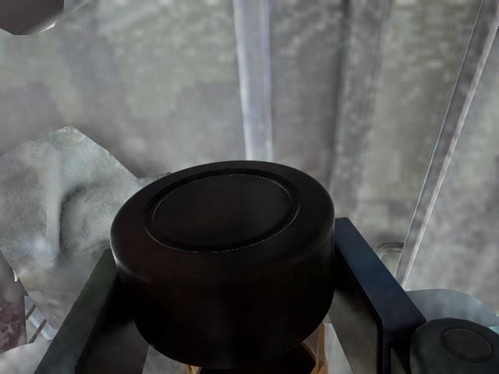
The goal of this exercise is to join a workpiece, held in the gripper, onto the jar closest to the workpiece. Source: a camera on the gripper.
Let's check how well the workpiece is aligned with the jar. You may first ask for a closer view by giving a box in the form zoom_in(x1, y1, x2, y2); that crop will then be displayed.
zoom_in(70, 74, 370, 374)
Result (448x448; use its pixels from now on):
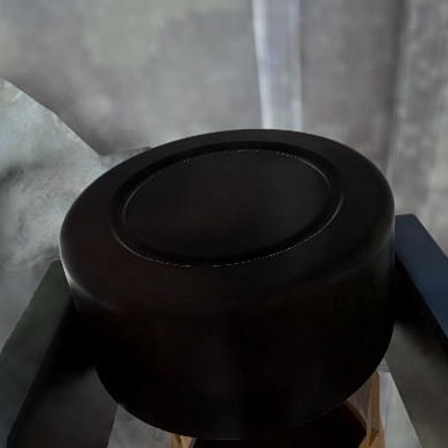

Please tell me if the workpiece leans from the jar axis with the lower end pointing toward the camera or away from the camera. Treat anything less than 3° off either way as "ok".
Toward

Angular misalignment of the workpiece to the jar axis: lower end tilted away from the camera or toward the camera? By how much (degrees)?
Toward, 12°

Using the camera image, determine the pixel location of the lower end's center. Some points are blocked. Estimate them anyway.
(243, 306)

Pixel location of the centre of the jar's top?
(272, 389)

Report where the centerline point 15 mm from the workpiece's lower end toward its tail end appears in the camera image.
(232, 221)

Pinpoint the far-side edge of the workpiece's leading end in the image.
(234, 224)

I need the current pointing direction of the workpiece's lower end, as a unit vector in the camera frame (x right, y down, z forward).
[0.08, 0.88, 0.46]

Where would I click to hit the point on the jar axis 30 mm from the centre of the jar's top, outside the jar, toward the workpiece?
(259, 283)

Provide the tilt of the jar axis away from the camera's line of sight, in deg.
28°

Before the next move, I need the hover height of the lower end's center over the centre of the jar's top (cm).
2.53 cm

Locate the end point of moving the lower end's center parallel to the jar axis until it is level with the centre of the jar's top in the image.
(256, 391)
